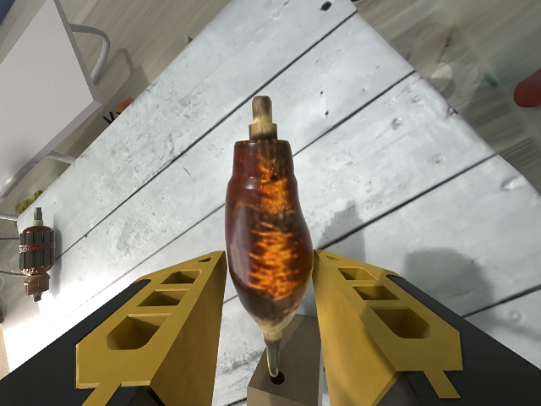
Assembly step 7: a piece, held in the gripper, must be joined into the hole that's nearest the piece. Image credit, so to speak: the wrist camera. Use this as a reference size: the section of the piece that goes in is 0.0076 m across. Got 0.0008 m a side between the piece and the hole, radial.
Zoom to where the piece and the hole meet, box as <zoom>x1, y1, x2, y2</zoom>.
<zoom>210, 306, 310, 406</zoom>
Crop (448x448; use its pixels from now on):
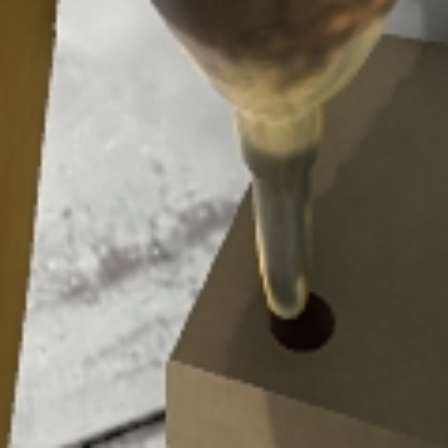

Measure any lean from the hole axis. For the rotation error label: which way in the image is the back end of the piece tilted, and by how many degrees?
Left, 2°

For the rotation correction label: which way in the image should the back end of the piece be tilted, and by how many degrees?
Right, 2°

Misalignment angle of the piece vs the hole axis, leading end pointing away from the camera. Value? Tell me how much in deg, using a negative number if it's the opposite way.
+19

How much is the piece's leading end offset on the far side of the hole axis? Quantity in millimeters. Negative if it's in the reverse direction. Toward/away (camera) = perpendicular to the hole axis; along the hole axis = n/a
-0.3

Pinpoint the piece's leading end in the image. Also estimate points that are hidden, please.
(287, 297)

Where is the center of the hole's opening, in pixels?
(302, 320)

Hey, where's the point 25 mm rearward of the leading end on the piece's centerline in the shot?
(279, 163)

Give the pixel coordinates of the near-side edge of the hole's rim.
(302, 352)

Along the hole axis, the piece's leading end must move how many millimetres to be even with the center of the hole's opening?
3.3 mm

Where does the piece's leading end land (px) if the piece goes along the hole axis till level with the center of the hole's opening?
(287, 322)

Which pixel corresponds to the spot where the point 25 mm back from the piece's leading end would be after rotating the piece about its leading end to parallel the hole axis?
(285, 109)

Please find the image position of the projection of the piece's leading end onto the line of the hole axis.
(301, 295)
